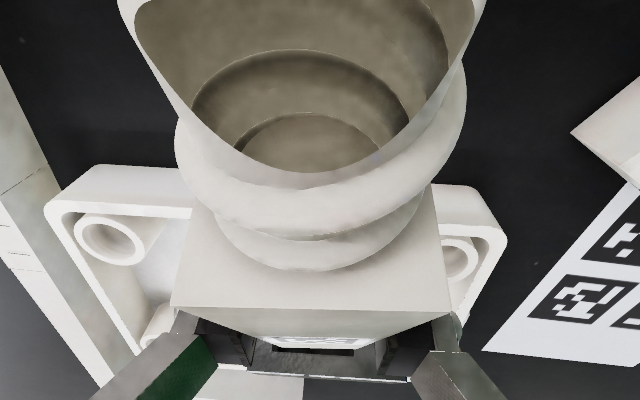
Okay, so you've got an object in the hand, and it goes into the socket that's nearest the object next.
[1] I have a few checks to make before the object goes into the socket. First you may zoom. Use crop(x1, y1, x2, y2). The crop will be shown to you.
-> crop(170, 100, 470, 400)
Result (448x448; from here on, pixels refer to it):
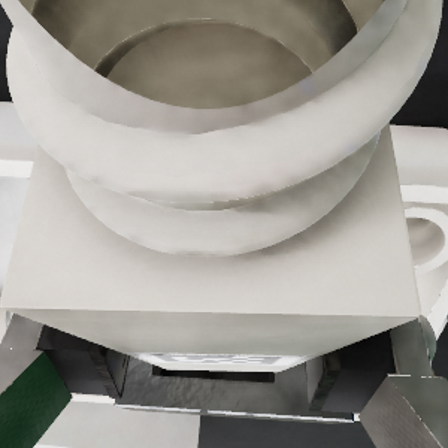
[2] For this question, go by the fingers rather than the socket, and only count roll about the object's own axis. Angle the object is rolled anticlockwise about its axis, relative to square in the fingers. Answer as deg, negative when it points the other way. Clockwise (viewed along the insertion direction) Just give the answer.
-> 2
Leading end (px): [223, 310]
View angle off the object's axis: 8 deg
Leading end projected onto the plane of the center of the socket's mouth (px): [223, 314]
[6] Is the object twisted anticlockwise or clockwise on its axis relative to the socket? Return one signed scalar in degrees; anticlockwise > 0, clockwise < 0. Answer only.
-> 2
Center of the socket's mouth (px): [216, 315]
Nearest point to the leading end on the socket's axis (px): [216, 311]
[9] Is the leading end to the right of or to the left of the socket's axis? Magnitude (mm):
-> Right, 2.0 mm
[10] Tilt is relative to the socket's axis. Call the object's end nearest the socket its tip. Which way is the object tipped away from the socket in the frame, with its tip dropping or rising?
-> rising
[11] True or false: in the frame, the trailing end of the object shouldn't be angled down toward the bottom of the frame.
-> True
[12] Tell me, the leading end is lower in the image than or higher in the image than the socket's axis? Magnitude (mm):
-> Higher, 0.2 mm
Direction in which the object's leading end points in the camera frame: [0.01, 0.47, 0.88]
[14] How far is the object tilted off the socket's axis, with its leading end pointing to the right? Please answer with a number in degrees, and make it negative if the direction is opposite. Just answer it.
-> 1
